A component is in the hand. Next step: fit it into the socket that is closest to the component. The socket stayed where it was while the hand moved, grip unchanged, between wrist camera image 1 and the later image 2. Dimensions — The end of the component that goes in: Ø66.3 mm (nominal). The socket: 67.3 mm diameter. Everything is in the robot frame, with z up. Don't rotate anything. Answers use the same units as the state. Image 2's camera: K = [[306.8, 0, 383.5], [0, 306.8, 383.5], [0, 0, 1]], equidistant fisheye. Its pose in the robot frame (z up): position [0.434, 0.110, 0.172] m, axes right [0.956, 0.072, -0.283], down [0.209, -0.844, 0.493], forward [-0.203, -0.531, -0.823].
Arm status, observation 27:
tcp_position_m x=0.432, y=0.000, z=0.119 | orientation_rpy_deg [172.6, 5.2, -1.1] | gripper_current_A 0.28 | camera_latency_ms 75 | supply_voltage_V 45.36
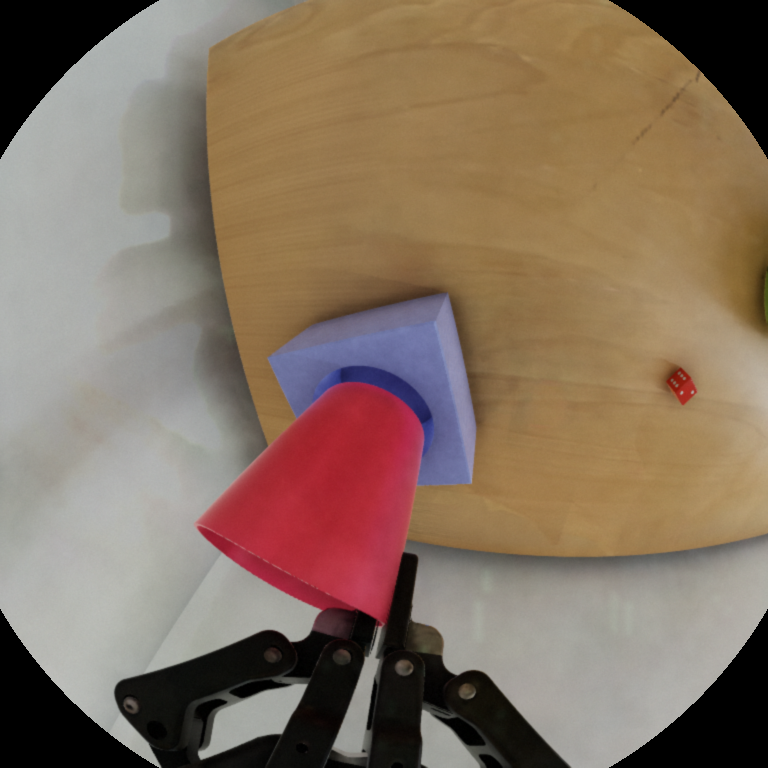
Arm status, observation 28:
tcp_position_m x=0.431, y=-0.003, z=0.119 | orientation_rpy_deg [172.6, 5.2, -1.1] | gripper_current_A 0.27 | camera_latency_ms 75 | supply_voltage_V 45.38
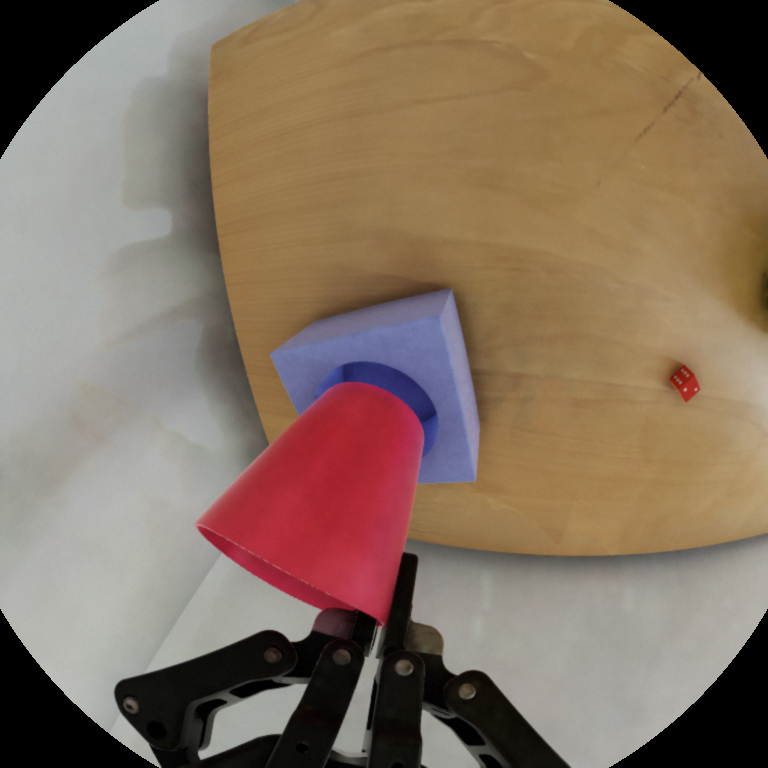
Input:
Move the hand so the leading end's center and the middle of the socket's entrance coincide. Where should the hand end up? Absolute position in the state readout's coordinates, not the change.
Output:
x=0.431, y=-0.003, z=0.113
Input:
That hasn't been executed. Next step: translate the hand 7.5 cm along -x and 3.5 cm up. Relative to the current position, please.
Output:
x=-0.075, y=0.000, z=0.035
